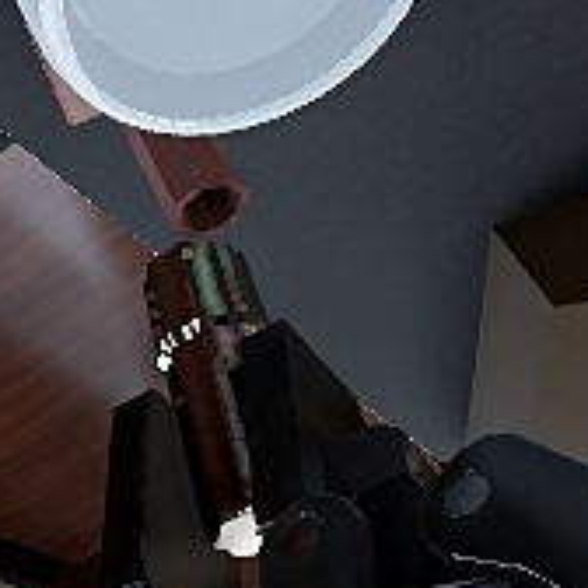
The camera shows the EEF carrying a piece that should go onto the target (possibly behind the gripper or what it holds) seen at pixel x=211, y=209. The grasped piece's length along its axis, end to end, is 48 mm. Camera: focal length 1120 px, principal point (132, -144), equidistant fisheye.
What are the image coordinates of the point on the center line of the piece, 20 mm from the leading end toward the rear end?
(222, 371)
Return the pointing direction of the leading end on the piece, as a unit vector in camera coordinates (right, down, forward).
[-0.17, -0.45, 0.88]
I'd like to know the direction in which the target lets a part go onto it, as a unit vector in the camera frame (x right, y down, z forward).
[-0.32, -0.46, 0.83]
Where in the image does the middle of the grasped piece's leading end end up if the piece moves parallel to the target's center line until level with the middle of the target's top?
(182, 249)
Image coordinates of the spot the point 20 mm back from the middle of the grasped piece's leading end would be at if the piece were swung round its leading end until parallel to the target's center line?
(242, 368)
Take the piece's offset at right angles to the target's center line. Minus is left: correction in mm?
7.1 mm
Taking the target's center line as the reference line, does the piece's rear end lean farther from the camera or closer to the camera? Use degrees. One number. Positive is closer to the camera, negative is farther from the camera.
4
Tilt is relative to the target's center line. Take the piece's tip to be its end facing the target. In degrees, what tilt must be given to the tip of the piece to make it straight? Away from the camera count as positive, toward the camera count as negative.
-4°
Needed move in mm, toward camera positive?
6.1 mm
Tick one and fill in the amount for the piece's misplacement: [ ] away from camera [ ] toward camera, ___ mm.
Away from camera, 6.1 mm
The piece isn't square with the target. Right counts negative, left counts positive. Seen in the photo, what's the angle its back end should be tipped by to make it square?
-8°
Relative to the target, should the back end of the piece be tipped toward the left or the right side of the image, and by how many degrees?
Toward the right side, 8 degrees
